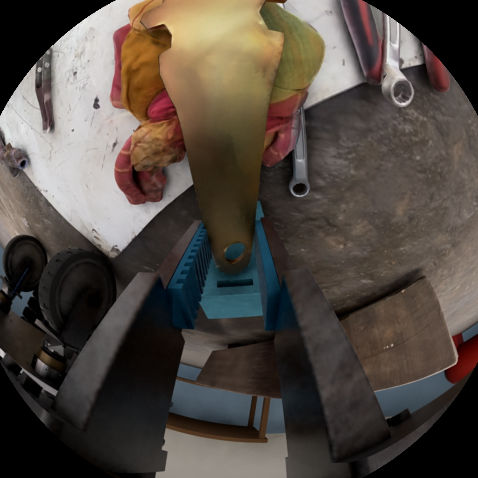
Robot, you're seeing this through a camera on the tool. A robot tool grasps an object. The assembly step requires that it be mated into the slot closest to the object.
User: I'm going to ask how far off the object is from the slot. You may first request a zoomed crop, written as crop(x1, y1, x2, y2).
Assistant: crop(160, 190, 310, 340)
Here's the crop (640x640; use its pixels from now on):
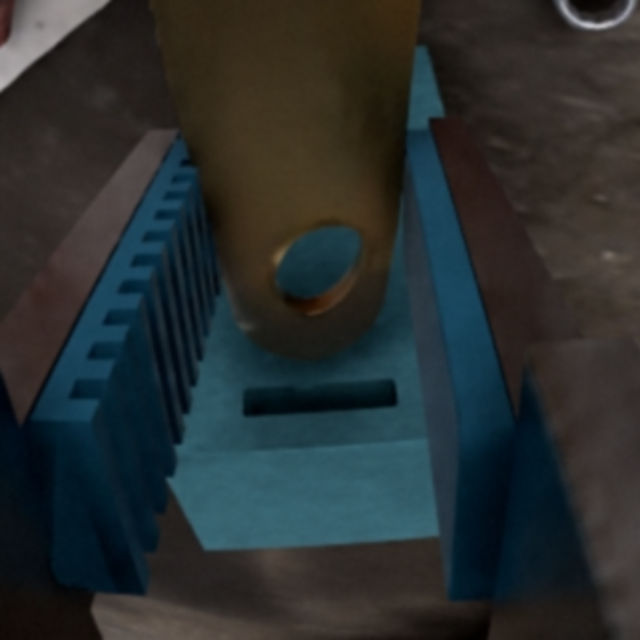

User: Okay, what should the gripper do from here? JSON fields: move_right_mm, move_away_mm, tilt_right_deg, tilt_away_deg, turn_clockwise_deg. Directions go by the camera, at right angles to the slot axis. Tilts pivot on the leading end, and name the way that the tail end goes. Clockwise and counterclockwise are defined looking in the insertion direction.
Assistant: {"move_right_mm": 0.0, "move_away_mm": -5.3, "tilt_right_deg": -1, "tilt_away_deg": 0, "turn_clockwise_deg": 6}

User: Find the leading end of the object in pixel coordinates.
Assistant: [313, 353]

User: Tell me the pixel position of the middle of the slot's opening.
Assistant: [319, 398]

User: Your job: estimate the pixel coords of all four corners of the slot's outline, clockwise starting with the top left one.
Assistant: [243, 388], [394, 378], [398, 406], [242, 416]

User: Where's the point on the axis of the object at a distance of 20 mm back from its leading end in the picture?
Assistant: [302, 250]

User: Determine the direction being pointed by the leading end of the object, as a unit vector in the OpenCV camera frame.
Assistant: [0.04, 0.71, 0.70]

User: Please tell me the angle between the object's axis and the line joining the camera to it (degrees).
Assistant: 35

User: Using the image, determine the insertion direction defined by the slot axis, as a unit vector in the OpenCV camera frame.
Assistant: [0.05, 0.71, 0.70]

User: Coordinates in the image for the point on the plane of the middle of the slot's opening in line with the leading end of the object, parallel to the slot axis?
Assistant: [314, 364]
